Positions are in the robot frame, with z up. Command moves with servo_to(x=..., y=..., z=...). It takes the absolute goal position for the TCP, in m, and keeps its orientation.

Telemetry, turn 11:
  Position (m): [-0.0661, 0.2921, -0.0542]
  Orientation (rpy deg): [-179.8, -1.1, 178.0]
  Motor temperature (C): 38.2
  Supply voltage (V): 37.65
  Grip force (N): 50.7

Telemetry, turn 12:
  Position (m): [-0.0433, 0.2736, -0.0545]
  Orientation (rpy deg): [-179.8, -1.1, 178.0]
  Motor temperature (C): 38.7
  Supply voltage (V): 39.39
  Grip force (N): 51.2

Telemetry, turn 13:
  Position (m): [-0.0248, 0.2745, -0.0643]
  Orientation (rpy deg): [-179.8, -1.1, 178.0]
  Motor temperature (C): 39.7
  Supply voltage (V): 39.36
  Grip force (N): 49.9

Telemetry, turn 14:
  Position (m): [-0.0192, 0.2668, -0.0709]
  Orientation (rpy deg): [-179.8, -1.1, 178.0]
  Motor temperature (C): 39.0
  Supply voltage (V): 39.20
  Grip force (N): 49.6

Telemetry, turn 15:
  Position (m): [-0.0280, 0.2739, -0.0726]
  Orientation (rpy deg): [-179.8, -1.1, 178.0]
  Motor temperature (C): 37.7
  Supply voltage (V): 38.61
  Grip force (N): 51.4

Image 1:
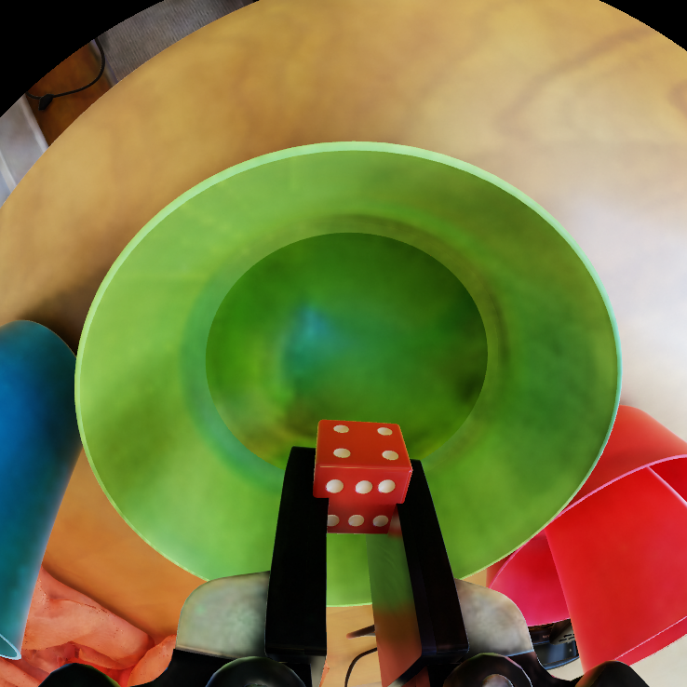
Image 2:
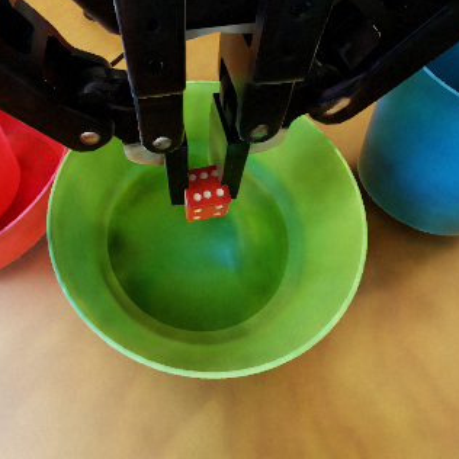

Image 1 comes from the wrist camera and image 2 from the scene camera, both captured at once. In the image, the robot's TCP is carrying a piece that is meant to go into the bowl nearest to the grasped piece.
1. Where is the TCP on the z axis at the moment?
-0.0726
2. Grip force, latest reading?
51.4 N
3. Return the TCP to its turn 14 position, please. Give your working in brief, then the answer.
Now at [-0.0280, 0.2739, -0.0726]
Move by [0.0088, -0.0071, 0.0017]
x: -0.0280 + 0.0088 = -0.0192
y: 0.2739 - 0.0071 = 0.2668
z: -0.0726 + 0.0017 = -0.0709
=> servo_to(x=-0.0192, y=0.2668, z=-0.0709)
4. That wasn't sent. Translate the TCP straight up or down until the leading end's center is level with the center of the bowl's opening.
servo_to(x=-0.0280, y=0.2739, z=-0.0736)
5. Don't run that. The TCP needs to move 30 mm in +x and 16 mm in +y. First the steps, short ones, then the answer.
Now at [-0.0280, 0.2739, -0.0726]
Move by [0.0300, 0.0160, 0.0000]
x: -0.0280 + 0.0300 = 0.0020
y: 0.2739 + 0.0160 = 0.2899
z: -0.0726 + 0.0000 = -0.0726
=> servo_to(x=0.0020, y=0.2899, z=-0.0726)
